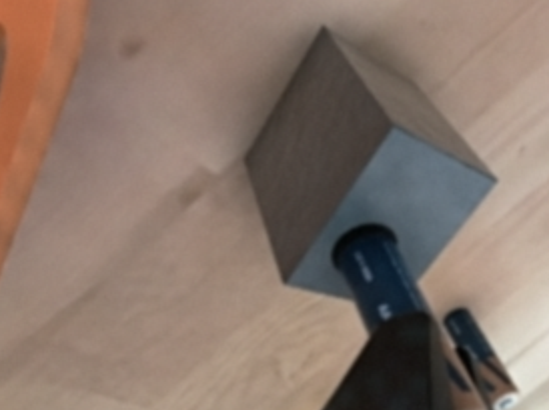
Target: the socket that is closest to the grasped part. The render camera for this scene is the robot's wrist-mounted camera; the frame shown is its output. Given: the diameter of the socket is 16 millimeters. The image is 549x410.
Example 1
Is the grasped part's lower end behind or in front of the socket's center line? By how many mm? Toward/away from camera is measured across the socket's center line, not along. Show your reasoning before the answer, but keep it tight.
Leading end at [368, 257], socket at [365, 250]
Gap along the axis ≈ 0.6 mm
Pushed straight in, it lands at [367, 255]
Its miss has a component of 5.4 px away from the viewer
Scale that way ≈ 3.08 px/mm
Offset = 5.4 / 3.08 = 1.8 mm
Answer: behind, 1.8 mm
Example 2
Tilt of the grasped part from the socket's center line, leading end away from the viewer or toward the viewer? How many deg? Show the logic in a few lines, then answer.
If it were straight, the grasped part would be seen about 45° from end-on
It's seen about 45° from end-on
Its rear end leans 45 - 45 = 0°
Answer: 0°
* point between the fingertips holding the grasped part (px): [426, 339]
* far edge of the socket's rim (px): [375, 272]
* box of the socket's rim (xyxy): [330, 222, 397, 276]
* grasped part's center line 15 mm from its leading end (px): [389, 301]
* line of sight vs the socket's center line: 44°
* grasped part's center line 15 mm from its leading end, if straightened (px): [389, 301]
